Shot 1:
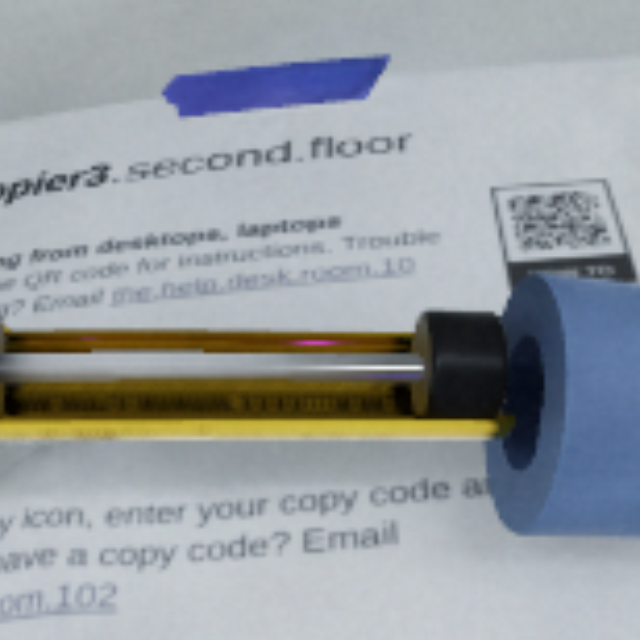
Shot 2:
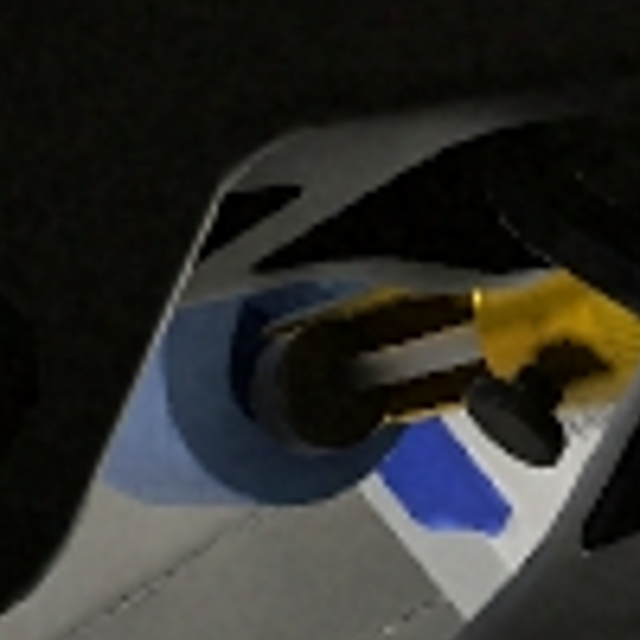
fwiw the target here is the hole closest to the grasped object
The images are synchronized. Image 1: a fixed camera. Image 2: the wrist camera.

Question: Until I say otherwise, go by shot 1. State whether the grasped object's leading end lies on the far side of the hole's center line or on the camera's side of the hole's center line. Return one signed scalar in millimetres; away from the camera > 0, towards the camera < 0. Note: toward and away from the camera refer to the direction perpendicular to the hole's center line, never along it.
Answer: +0.9
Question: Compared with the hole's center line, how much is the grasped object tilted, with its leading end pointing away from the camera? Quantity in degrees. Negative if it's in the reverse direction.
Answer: -1
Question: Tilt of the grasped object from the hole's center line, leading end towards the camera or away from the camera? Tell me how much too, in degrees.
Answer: towards, 1°
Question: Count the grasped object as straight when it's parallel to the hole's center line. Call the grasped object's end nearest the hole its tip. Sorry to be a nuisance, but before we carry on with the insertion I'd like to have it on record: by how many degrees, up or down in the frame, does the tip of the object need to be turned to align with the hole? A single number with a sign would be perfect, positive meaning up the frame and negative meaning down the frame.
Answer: -3°
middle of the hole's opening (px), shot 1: [520, 403]
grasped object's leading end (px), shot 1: [501, 375]
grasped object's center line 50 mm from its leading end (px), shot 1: [127, 372]
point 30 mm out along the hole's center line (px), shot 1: [300, 389]
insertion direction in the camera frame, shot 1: [0.95, 0.05, 0.31]
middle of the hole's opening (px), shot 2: [297, 355]
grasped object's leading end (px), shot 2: [310, 383]
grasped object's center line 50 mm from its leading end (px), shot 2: [478, 335]
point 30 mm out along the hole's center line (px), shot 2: [385, 340]
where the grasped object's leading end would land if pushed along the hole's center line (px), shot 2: [303, 384]
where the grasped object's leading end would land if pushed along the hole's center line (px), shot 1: [520, 377]
